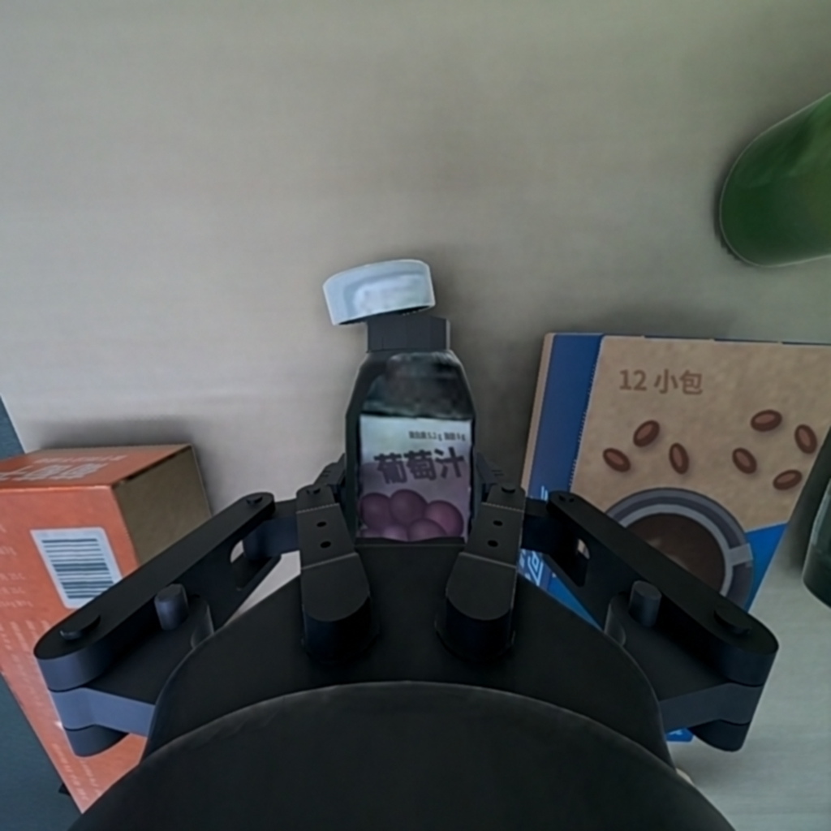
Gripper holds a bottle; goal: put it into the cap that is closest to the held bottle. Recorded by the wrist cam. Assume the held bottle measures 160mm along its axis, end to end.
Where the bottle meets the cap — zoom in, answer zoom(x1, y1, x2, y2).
zoom(260, 220, 600, 560)
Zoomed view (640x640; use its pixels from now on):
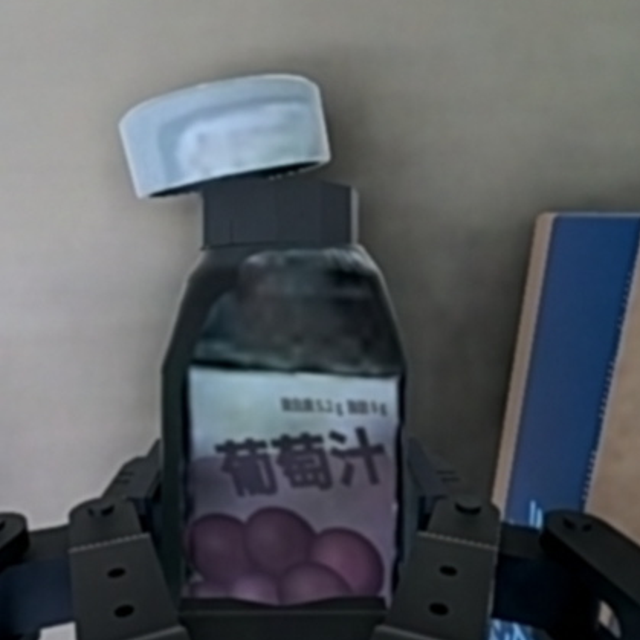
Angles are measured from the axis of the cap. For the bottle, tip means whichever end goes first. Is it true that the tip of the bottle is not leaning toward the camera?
Yes
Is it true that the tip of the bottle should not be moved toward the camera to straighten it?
No
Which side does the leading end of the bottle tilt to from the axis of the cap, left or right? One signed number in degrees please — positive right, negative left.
10
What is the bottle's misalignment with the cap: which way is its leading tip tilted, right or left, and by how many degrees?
Right, 10 degrees
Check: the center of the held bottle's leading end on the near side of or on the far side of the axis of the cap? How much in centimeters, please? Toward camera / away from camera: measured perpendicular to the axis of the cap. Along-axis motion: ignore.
Can't tell exactly from this view: somewhere between 0.6 cm to the near side and 1.2 cm to the far side. I'd look again from closer, or from another side.
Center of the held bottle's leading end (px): (278, 193)
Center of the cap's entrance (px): (234, 179)
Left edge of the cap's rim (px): (148, 196)
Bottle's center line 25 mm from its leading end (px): (279, 301)
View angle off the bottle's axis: 80 degrees
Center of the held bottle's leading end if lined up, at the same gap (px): (239, 200)
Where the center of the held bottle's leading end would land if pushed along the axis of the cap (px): (274, 173)
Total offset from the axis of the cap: 1.1 cm
